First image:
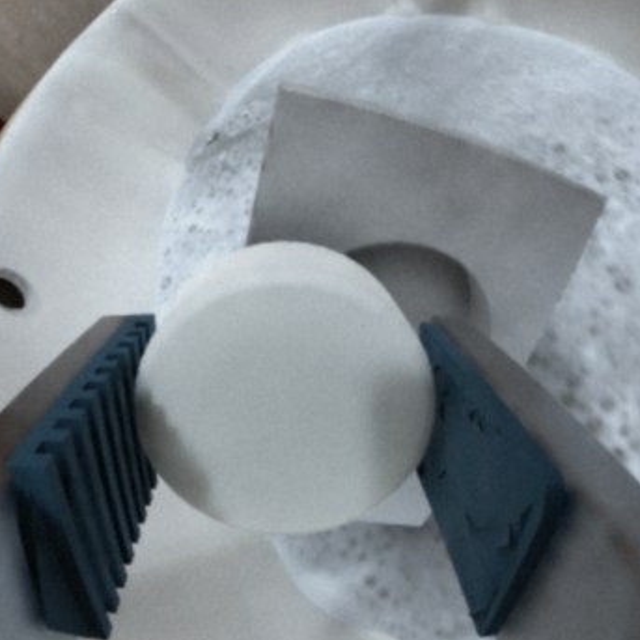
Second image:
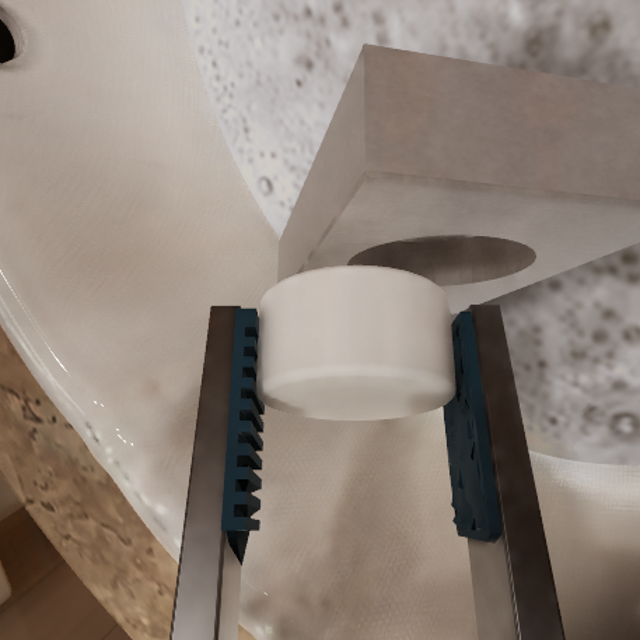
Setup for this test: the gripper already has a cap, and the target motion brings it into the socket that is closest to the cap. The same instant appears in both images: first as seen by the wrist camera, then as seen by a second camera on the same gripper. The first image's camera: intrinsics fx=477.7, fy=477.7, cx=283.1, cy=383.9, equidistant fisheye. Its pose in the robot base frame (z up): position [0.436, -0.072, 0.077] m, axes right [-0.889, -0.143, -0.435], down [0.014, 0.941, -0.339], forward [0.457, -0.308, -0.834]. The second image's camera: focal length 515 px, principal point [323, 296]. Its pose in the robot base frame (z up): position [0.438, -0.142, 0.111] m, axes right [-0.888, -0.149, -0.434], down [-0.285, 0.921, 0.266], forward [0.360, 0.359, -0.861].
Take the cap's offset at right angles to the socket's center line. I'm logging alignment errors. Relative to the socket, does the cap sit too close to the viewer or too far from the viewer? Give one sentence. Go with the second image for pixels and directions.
It sits too close to the viewer.
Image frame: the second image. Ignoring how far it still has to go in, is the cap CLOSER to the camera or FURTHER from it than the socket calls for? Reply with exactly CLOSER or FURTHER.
CLOSER
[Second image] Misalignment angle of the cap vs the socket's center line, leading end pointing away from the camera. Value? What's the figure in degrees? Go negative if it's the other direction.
+13
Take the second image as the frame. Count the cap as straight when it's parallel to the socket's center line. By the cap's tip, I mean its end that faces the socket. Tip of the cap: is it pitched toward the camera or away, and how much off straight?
Away, 13°
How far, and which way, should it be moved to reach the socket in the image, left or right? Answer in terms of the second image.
19.0 mm right
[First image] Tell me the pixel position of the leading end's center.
[285, 363]
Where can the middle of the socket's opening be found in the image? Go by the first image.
[388, 343]
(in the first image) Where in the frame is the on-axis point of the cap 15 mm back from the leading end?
[285, 405]
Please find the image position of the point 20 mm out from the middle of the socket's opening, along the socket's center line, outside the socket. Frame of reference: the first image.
[409, 413]
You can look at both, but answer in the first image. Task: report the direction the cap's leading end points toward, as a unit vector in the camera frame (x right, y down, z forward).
[0.00, -0.43, 0.90]
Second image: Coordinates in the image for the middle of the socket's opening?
[438, 265]
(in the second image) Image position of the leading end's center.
[353, 307]
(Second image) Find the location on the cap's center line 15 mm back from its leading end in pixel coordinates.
[354, 373]
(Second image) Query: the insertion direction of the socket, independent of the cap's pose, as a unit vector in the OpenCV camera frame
[0.01, -0.98, 0.22]
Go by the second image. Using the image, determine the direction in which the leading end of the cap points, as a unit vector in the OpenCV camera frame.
[0.01, -0.90, 0.43]
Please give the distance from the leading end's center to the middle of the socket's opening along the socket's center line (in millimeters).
10.7 mm
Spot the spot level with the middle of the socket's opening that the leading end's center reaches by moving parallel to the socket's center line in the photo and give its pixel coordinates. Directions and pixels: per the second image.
[353, 260]
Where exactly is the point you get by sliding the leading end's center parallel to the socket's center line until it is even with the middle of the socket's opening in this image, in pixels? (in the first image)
[285, 329]
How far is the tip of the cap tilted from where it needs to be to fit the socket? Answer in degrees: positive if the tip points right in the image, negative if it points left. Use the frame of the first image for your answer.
-3°
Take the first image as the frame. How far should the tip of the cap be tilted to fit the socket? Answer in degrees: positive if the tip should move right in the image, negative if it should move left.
+3°
